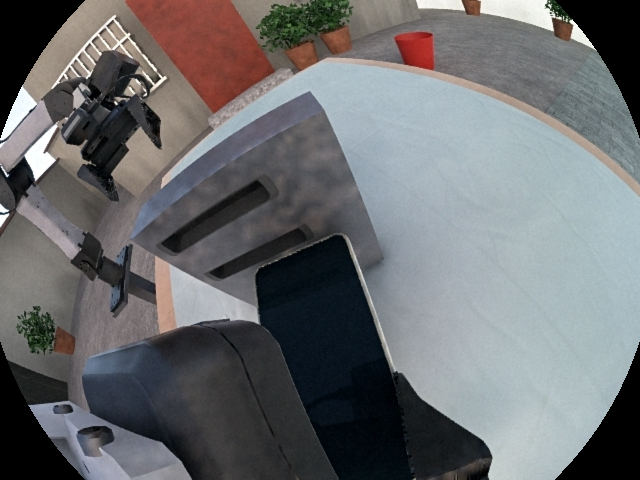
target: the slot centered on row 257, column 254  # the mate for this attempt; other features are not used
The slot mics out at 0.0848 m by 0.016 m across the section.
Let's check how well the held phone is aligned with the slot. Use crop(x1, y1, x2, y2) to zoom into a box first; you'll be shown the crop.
crop(110, 130, 460, 480)
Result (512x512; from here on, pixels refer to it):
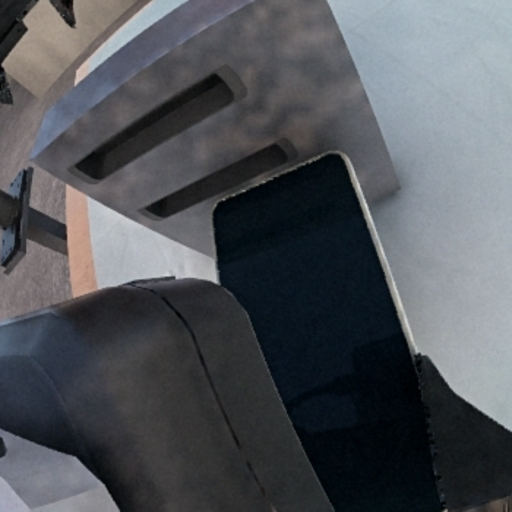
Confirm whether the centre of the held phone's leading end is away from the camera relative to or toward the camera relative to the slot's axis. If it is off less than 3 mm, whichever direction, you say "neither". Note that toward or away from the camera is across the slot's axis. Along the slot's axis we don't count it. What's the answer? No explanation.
neither
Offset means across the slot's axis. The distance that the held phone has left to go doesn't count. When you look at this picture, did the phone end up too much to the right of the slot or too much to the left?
right
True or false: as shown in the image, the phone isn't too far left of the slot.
True
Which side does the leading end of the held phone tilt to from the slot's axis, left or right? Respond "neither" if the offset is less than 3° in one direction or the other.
neither
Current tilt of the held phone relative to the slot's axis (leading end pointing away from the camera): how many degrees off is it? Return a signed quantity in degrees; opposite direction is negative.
0
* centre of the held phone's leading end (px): (274, 179)
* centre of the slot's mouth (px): (211, 185)
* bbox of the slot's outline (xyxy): [144, 145, 288, 217]
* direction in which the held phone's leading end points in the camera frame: [-0.22, -0.78, 0.59]
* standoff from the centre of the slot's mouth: 1.4 mm
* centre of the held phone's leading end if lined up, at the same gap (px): (211, 188)
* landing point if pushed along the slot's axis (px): (274, 177)
